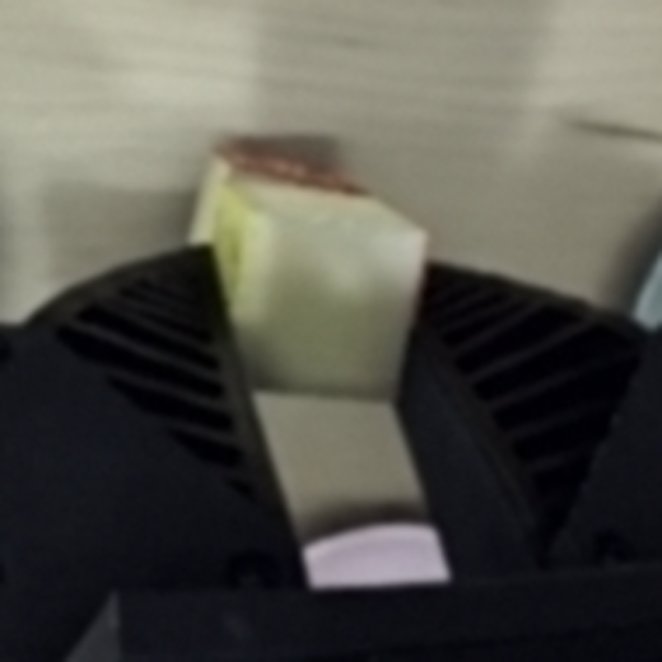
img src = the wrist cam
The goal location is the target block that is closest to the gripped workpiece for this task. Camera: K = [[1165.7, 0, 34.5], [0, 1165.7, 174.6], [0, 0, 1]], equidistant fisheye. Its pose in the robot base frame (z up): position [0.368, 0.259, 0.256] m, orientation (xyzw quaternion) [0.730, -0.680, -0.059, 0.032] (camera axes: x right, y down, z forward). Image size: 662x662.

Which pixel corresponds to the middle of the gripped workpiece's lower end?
[287, 267]
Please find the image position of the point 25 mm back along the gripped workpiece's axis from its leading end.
[321, 304]
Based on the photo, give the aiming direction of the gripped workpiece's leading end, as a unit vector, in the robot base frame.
[0.04, 0.05, -1.00]
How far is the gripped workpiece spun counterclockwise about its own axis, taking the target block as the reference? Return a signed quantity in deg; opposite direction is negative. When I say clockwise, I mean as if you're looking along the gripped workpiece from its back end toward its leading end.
5
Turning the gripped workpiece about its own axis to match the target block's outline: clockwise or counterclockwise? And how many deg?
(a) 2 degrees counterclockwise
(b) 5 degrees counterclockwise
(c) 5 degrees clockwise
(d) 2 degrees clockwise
c
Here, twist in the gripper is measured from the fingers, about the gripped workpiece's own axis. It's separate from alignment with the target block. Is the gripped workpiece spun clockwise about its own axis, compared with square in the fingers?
Yes
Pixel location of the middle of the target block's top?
[283, 256]
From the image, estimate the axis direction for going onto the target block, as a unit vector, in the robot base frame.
[0.00, 0.00, -1.00]
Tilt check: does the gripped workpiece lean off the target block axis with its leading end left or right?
Left
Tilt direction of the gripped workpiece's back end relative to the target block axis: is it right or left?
Right
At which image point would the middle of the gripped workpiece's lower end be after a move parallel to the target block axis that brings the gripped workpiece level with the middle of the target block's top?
[279, 257]
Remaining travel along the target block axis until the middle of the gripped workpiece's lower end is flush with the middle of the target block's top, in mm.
Hard to tell when looking along the axis: roughly 0 to 20 mm. A look from the side would settle it.
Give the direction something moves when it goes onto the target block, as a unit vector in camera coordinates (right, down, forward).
[0.04, -0.13, 0.99]
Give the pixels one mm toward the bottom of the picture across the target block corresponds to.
5.2
